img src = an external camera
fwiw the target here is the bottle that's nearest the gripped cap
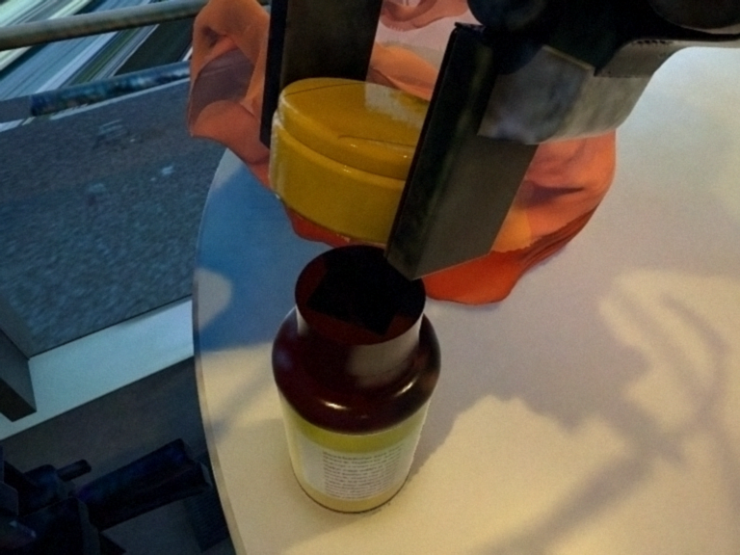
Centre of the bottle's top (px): (361, 290)
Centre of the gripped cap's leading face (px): (367, 190)
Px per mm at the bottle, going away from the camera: 3.0
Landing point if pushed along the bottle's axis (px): (362, 288)
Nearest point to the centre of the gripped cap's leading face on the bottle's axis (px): (366, 192)
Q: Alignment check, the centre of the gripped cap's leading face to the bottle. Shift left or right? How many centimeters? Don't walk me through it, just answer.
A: 0.0 cm
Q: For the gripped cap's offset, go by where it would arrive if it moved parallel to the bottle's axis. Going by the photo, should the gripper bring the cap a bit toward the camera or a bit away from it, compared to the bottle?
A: A bit toward the camera, 1 mm.
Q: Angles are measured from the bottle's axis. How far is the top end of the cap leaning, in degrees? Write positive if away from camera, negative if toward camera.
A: +12°
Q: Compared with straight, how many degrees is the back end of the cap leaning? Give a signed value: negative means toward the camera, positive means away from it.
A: +12°
